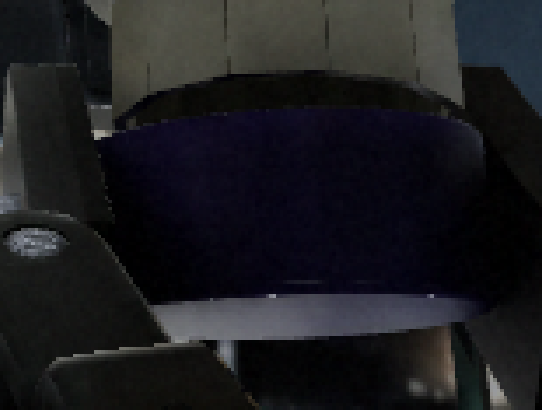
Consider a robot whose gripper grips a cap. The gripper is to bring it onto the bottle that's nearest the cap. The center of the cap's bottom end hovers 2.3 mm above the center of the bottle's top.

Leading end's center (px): (268, 150)
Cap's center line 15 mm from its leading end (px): (280, 300)
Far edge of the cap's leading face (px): (271, 188)
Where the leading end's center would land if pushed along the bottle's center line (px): (267, 129)
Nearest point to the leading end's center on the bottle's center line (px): (287, 151)
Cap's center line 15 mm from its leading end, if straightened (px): (277, 298)
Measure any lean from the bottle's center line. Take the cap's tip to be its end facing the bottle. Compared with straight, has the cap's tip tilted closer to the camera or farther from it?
Closer to the camera.
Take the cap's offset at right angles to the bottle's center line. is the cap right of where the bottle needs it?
no
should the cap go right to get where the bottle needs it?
yes
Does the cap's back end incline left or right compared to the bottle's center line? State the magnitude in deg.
Right, 1.2°
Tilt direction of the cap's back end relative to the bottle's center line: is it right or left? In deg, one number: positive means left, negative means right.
-1.2
